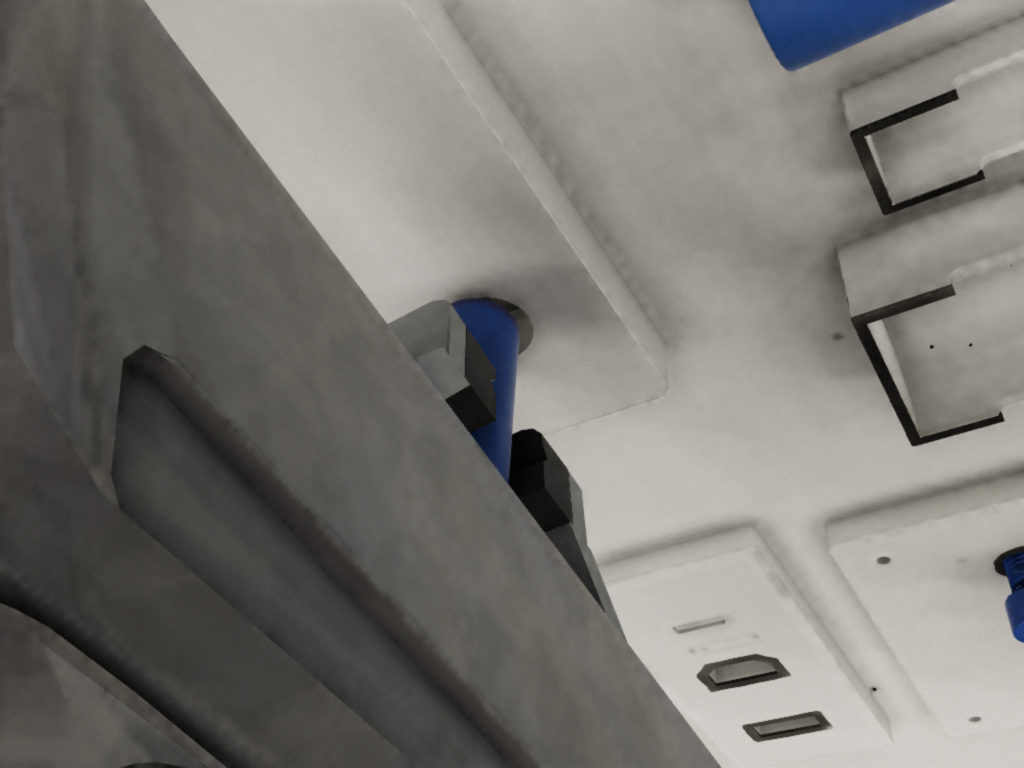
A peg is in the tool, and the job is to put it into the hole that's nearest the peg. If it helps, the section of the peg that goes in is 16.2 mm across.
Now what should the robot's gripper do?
Swing the peg's back end 7° farther from the camera, pivoting on its leading end. Shift the peg 2.3 mm right and 2.2 mm farther from the camera. Then slide it straight in.
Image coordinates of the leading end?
(476, 331)
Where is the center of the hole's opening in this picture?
(488, 330)
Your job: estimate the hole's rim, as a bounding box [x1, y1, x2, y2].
[445, 298, 533, 361]
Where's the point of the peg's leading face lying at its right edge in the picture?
(519, 336)
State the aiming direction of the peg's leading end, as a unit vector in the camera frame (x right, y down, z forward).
[0.05, -0.64, 0.77]
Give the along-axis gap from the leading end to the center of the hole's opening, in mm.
2.9 mm
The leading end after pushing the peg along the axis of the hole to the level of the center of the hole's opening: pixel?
(477, 321)
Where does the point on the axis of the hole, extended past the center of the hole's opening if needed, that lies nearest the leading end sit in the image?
(487, 341)
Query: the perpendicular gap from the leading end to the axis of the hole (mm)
3.2 mm
